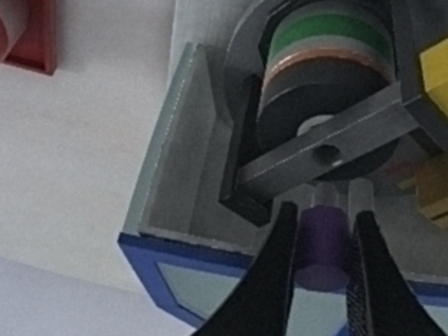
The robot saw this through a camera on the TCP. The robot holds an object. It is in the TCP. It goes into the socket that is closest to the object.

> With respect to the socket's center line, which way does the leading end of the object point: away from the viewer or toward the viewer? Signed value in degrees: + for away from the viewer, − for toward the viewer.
3
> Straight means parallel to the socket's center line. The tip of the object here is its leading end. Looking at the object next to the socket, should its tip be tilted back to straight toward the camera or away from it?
Its tip should be tilted back toward the camera.
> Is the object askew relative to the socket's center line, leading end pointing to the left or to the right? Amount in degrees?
0°
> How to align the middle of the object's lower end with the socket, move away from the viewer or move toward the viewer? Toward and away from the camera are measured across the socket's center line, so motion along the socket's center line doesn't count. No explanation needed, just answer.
toward
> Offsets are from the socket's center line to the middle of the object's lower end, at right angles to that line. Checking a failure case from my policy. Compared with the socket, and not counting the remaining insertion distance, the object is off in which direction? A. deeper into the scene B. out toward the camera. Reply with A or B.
A
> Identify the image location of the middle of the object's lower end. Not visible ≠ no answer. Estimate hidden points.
(325, 187)
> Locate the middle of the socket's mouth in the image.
(327, 155)
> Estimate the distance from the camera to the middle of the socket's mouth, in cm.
17.7 cm
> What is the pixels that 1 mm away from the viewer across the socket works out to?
1.9
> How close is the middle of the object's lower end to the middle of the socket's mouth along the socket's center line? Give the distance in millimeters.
10.3 mm
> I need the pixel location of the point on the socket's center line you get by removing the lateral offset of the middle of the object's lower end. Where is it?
(326, 179)
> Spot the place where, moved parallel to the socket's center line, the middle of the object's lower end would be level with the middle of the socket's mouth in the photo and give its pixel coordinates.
(326, 163)
